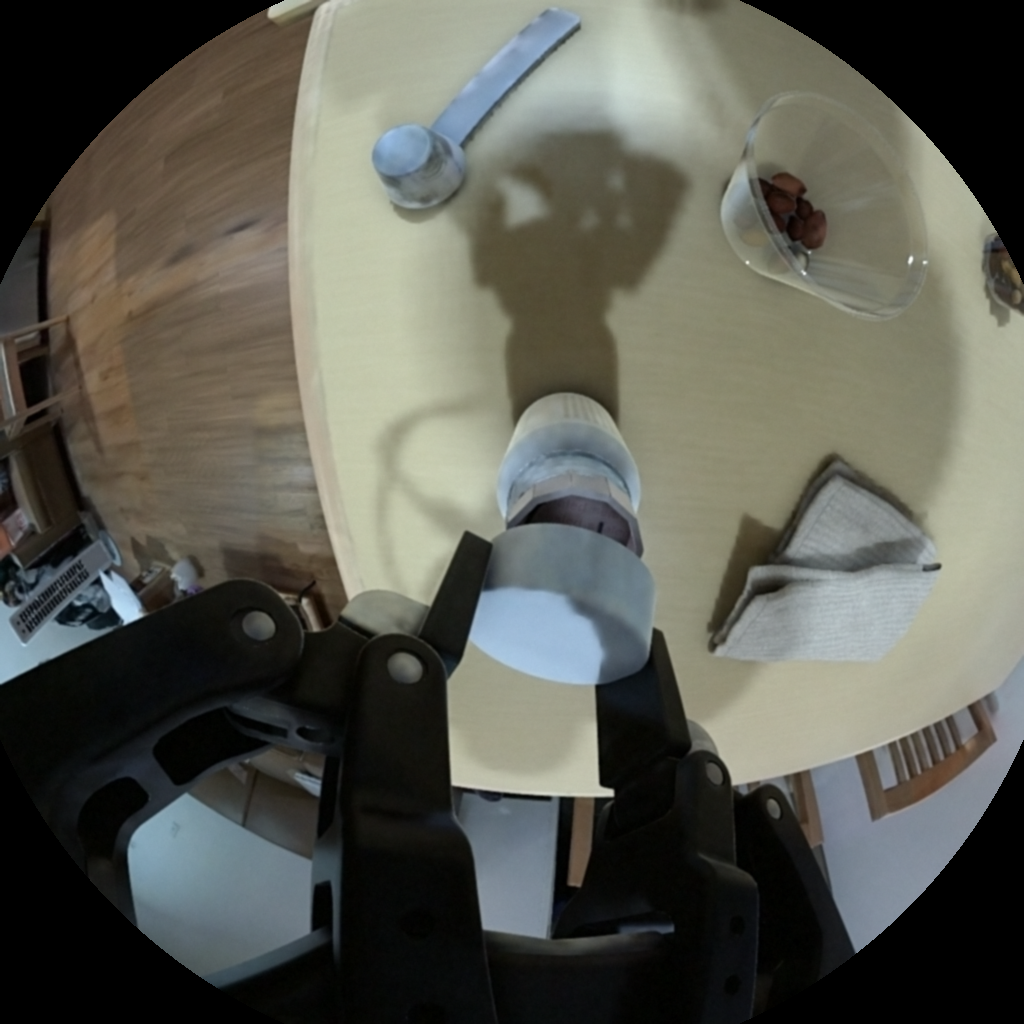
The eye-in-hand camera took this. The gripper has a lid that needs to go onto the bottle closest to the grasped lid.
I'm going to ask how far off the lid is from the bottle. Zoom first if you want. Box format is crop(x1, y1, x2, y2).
crop(390, 420, 710, 740)
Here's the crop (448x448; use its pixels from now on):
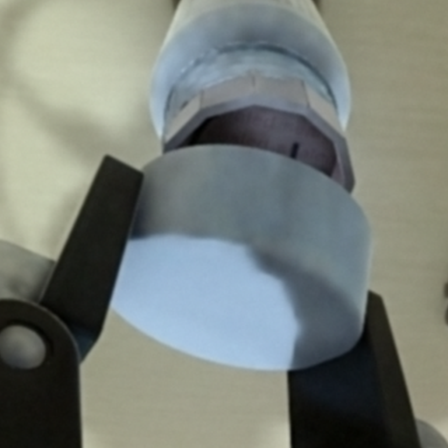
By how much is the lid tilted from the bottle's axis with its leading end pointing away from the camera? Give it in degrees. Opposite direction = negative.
-16
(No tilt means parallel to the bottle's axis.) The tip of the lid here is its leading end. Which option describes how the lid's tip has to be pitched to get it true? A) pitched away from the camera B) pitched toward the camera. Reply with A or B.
A
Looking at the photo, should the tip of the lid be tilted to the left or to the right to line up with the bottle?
To the left.
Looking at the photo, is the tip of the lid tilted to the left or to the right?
To the right.
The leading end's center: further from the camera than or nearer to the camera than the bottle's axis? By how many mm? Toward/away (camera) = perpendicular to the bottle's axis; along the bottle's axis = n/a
Further, 2.2 mm
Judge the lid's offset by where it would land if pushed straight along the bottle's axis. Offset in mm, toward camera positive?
-2.2 mm
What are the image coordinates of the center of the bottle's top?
(256, 186)
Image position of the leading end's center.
(246, 233)
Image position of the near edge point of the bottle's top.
(253, 94)
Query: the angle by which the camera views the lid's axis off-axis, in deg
56°
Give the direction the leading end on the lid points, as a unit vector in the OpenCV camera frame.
[0.30, -0.68, 0.67]
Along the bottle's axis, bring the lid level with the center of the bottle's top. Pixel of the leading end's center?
(245, 196)
